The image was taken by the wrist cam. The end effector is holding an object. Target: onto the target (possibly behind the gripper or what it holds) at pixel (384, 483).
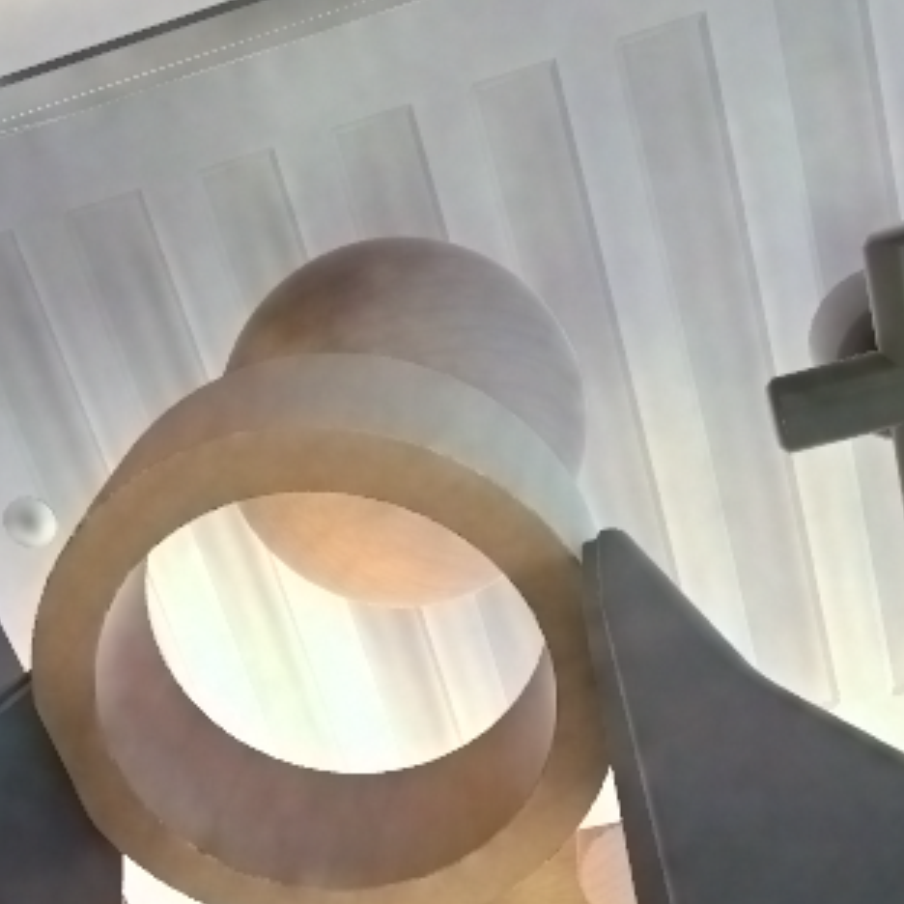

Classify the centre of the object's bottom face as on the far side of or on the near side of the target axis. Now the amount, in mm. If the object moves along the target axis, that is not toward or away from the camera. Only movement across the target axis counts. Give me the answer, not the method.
0.6 mm to the far side
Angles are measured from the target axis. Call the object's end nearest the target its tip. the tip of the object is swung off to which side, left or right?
left
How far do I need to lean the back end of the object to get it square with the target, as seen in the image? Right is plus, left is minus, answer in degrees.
-2°
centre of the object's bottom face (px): (346, 604)
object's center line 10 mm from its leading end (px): (332, 667)
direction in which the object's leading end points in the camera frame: [0.05, -0.47, 0.88]
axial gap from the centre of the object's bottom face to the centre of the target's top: 28.5 mm
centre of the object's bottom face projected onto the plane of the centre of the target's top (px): (382, 488)
